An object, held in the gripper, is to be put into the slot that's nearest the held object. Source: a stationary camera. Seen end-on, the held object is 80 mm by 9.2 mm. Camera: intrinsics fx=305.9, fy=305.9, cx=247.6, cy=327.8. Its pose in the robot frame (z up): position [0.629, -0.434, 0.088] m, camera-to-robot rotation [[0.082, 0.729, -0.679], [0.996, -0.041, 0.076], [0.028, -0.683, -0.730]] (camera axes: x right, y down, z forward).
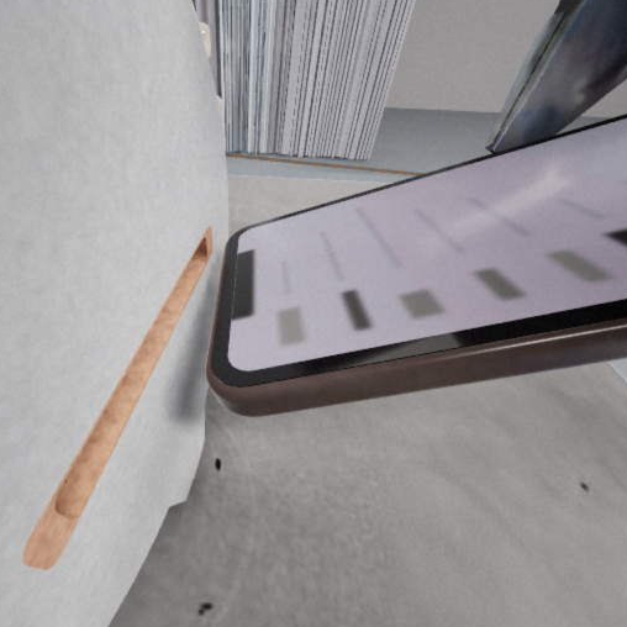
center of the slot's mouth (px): (160, 333)
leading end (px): (220, 300)
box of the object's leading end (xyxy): [199, 237, 232, 405]
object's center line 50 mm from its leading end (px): (397, 256)
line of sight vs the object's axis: 74.3 deg
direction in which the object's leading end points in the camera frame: [-0.95, 0.21, 0.21]
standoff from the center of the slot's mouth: 10.1 mm
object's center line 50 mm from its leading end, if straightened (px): (393, 327)
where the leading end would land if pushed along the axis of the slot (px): (188, 295)

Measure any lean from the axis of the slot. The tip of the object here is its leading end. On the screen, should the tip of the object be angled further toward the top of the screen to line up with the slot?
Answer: Yes

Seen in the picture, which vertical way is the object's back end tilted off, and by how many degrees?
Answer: Up, 21.5°

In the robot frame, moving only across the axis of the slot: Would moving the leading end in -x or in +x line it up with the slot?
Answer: +x

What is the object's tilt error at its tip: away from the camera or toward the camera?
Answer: The tip is off by 6.1° away from the camera.

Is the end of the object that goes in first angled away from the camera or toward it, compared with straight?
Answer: away

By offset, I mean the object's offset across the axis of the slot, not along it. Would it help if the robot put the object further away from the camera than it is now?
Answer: No

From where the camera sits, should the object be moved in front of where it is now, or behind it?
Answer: in front

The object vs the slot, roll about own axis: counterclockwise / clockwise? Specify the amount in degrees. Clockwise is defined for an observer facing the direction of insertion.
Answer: clockwise, 4.3 deg

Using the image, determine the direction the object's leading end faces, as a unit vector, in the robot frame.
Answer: [-0.06, -0.94, -0.32]

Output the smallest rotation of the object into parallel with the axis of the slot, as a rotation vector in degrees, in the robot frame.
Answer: [-18, 5, -12]

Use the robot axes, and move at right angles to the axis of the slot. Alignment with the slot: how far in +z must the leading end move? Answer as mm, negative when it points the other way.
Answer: 4.2
